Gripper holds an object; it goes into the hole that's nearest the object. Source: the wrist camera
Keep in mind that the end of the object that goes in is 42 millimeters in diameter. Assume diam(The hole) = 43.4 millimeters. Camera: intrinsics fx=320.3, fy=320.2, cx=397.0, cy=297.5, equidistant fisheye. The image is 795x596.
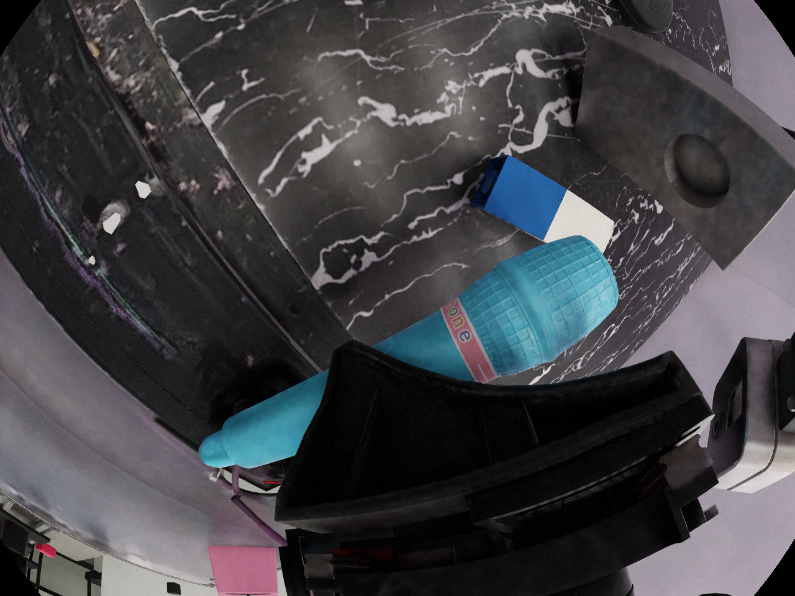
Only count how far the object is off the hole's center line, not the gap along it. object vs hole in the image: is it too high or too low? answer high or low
low
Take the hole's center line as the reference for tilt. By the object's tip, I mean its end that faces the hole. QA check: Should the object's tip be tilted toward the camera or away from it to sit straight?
The tip should be tilted 11° away from the camera.
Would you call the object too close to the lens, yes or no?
No
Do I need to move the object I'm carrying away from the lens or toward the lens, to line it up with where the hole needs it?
I need to move it toward the lens.
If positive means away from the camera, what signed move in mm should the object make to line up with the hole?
-14.7 mm
